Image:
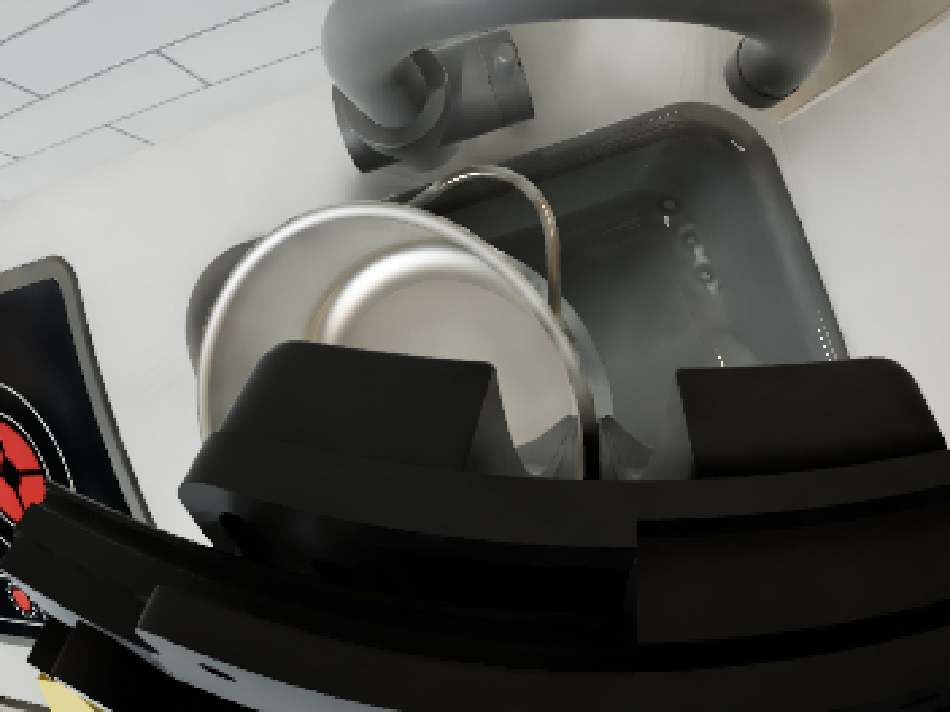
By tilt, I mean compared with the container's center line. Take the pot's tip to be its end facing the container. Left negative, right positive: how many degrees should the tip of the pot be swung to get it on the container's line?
-16°
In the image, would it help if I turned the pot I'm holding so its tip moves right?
No
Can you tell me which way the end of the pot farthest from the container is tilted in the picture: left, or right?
Left
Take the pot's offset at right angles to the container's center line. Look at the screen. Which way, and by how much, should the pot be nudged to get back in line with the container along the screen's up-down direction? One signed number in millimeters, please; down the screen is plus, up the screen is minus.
+8.8 mm
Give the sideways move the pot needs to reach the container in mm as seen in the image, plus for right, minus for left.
+24.1 mm
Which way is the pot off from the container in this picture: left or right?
left
